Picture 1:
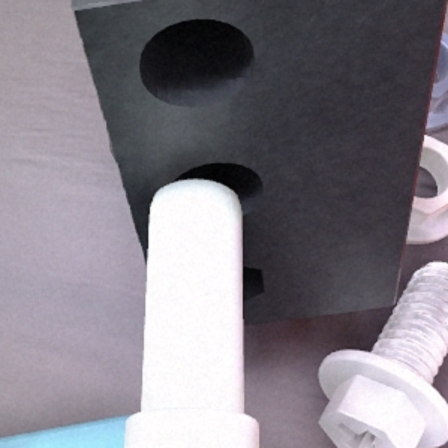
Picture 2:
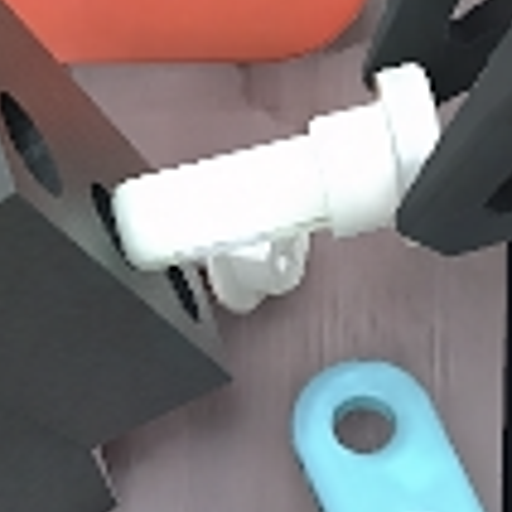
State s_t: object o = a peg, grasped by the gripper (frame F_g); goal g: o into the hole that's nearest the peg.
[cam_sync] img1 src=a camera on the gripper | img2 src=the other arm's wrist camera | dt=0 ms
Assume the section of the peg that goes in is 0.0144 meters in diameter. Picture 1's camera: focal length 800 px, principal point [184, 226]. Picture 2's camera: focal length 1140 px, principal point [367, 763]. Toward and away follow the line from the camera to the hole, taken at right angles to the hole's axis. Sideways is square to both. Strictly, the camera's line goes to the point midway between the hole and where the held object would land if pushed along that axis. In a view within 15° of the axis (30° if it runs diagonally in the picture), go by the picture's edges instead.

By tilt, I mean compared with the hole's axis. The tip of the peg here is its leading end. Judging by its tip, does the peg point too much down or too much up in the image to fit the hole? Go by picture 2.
up
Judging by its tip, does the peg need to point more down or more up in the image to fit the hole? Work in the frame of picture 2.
down
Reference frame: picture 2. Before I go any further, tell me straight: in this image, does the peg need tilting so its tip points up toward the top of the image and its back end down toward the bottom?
No
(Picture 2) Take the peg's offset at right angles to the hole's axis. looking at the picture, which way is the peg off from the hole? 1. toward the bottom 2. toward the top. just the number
1
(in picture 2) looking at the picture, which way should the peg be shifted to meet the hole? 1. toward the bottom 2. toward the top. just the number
2
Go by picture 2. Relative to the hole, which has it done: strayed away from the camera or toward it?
toward
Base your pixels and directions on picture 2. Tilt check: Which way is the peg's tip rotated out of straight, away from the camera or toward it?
The tip is rotated 5.5° toward the camera.
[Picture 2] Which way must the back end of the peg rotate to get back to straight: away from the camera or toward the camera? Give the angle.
Toward the camera, 5.5°
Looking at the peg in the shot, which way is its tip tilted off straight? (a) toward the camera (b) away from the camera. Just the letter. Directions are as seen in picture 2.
a
